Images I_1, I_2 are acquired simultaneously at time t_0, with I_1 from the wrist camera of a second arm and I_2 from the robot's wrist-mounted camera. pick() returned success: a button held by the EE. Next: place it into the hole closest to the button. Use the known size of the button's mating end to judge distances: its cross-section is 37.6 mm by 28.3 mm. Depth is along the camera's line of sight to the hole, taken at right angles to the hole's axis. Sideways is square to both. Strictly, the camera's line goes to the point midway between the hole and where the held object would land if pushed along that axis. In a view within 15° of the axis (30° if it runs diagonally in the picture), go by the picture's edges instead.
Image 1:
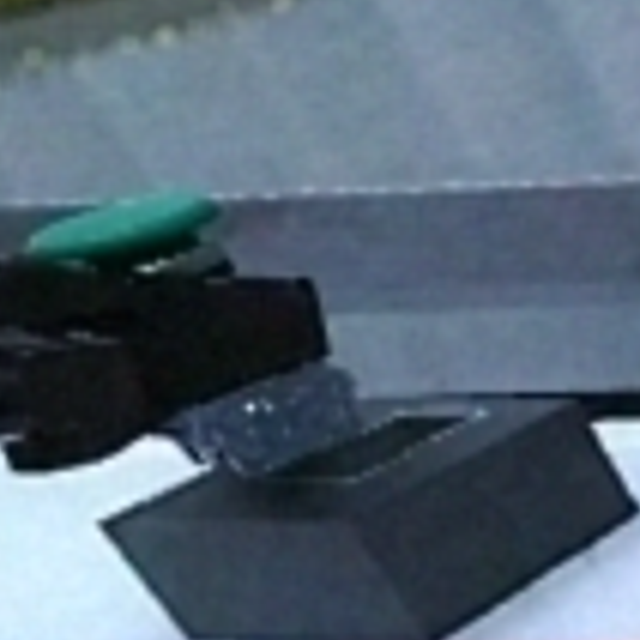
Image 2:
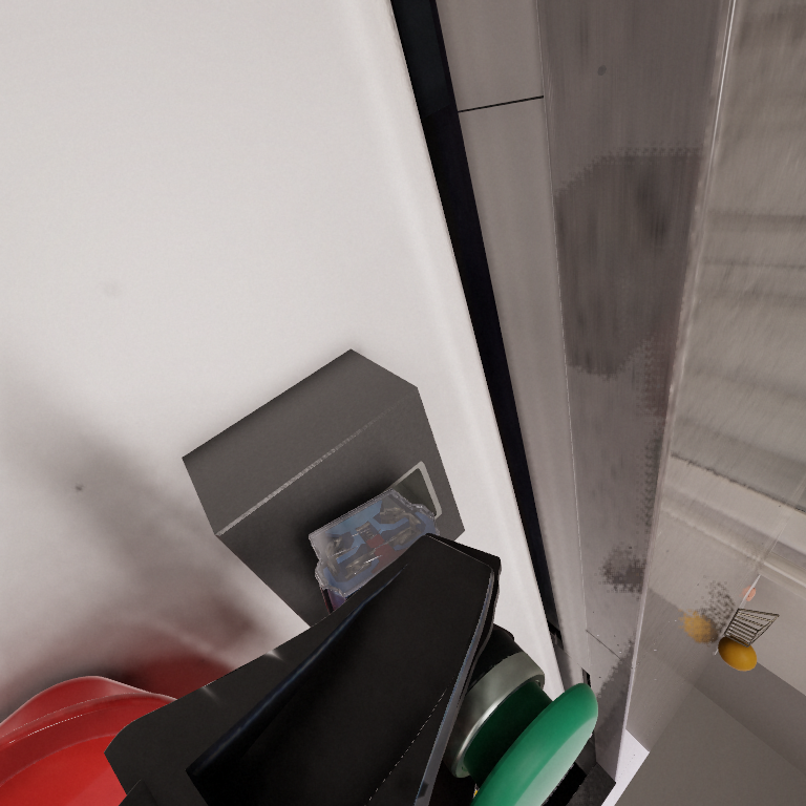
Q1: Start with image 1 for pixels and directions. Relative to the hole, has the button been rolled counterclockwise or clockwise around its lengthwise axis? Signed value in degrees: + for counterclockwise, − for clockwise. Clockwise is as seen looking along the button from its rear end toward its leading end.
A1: -13

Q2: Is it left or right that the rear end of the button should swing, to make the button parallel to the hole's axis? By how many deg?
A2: 1° right

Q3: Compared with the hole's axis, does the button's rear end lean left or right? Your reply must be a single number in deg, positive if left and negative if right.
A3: 1

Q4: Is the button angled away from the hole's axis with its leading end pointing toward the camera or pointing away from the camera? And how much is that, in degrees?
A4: 1° away

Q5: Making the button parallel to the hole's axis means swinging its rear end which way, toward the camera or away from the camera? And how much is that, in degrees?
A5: 1° away

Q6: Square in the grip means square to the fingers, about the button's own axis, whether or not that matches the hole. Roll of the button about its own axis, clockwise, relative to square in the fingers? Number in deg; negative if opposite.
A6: 9

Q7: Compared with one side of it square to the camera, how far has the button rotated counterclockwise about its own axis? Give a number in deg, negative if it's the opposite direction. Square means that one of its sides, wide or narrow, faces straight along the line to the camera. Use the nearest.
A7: 18
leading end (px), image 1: (283, 447)
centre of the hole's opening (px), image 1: (377, 445)
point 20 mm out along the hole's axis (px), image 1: (339, 387)
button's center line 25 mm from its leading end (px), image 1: (231, 374)
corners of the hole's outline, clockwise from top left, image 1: (266, 479), (398, 413), (481, 413), (354, 479)
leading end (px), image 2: (358, 540)
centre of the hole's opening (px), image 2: (389, 525)
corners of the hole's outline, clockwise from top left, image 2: (329, 539), (419, 466), (437, 514), (360, 582)
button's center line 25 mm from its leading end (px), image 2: (402, 596)
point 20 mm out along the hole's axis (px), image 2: (423, 561)
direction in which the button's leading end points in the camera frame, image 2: [-0.57, -0.39, 0.72]
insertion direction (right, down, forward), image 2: [-0.59, -0.38, 0.72]
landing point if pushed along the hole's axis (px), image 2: (348, 527)
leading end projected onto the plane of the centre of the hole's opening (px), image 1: (297, 466)

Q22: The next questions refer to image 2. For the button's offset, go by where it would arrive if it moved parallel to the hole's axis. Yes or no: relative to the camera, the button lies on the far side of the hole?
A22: No

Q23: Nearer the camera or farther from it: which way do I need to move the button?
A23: Farther from it.
